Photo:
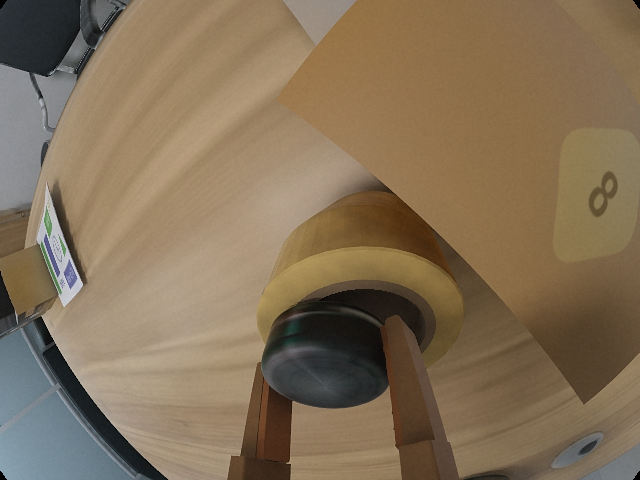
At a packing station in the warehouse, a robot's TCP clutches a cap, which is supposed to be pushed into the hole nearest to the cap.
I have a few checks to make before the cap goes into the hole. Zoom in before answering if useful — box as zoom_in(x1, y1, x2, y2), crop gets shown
zoom_in(130, 120, 490, 480)
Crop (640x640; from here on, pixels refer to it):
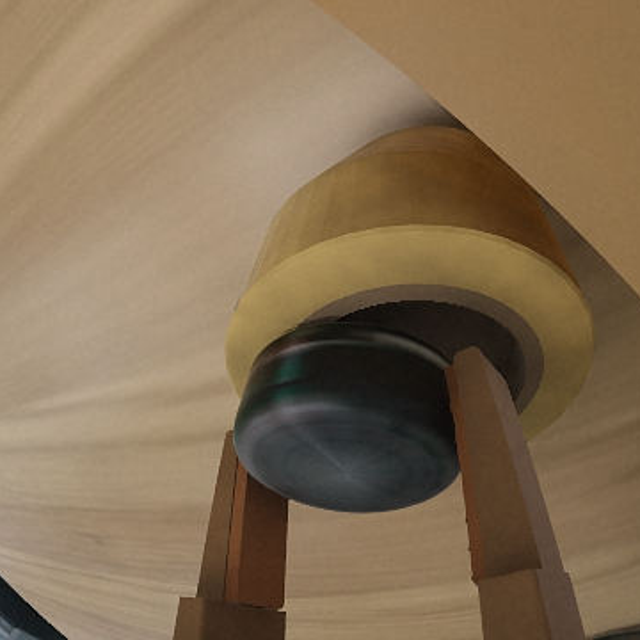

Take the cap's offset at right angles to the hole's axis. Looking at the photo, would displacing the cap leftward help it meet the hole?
No

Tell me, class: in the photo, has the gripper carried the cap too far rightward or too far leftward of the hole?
It has carried it too far leftward.

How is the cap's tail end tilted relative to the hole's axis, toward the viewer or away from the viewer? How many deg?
0.2 degrees toward

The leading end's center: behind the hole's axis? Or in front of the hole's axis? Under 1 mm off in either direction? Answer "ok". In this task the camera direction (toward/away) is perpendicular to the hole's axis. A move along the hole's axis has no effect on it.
Behind
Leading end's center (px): [355, 398]
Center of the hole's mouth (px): [411, 387]
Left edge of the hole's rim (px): [296, 383]
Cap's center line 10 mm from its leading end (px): [351, 441]
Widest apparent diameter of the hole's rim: 231 px
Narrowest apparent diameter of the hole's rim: 146 px
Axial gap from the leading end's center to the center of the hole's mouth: 1.7 mm
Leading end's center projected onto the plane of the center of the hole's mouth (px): [356, 391]
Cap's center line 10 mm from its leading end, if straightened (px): [351, 441]
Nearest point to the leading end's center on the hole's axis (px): [411, 393]
